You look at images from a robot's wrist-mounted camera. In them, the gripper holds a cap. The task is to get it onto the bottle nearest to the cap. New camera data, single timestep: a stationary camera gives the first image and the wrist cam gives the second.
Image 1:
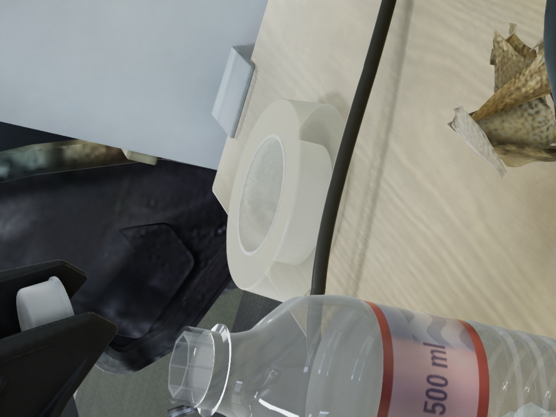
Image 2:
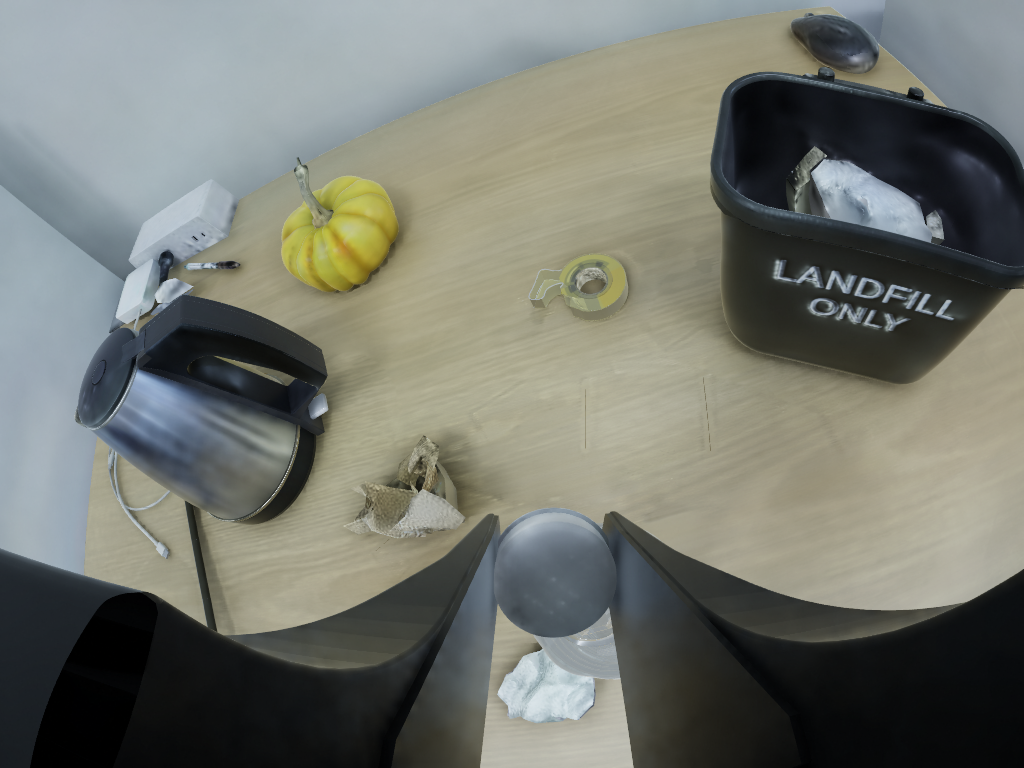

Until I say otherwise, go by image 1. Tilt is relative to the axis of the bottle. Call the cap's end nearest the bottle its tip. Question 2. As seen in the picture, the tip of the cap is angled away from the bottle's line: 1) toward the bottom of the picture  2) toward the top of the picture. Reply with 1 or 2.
2
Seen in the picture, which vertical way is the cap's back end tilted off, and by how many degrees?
Down, 25°
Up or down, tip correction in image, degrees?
Down 25°
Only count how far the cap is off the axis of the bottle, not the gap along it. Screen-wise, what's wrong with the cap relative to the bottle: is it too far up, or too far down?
It's too far up on the screen.
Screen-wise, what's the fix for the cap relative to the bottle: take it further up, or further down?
Take it further down on the screen.
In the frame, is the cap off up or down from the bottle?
up
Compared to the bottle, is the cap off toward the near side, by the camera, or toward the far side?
Toward the near side, 2.9 mm.
